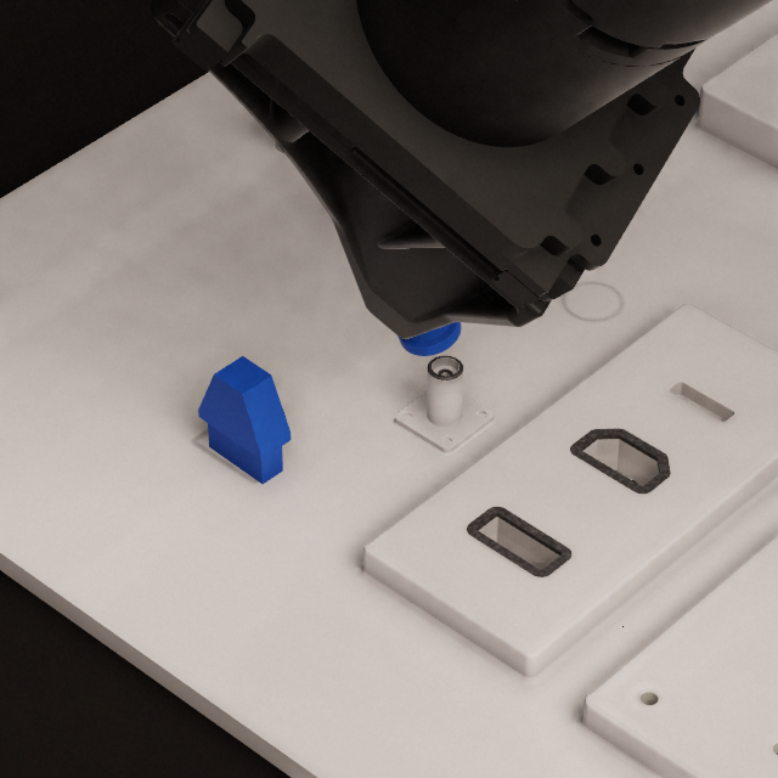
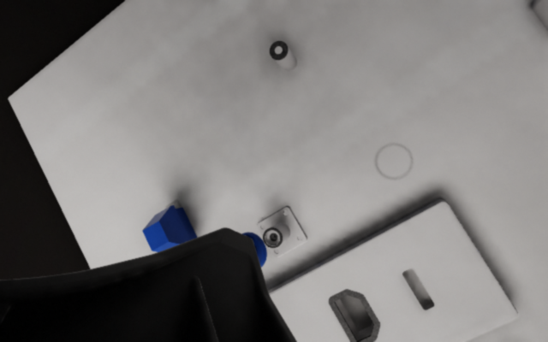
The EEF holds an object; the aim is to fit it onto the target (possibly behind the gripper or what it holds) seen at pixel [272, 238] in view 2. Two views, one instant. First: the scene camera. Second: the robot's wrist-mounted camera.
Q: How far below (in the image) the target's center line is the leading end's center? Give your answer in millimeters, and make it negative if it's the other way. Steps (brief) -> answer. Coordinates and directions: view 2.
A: Leading end at [251, 250], target at [272, 238]
Gap along the axis ≈ 13.5 mm
Pushed straight on, it lands at [261, 244]
Its miss has a component of 6.6 px down in the image
Scale that way ≈ 2.43 px/mm
Offset = 6.6 / 2.43 = 2.7 mm
Answer: 2.7
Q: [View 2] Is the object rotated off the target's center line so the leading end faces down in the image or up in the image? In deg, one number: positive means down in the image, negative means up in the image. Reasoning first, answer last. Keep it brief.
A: Leading end at [251, 250]
10 mm back along its center line: [235, 257]
If it were straight, that would be at [242, 256]
The difference has a component of 1.6 px down in the image
At about 2.82 px/mm, that's 1.6 / 2.82 = 0.6 mm
Its back end leans asin(0.6 / 10) = 3° that way, so its leading end points up in the image
Answer: -3
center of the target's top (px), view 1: [445, 366]
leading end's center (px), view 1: [430, 333]
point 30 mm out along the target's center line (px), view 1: [447, 266]
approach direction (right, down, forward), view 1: [0.00, 0.75, 0.66]
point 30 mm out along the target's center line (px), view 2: [248, 253]
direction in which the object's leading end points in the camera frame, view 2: [0.50, -0.06, 0.86]
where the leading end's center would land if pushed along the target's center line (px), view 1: [430, 377]
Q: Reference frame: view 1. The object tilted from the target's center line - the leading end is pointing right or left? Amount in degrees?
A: 13 degrees right
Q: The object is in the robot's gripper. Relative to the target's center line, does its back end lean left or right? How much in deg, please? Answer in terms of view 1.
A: 13 degrees left
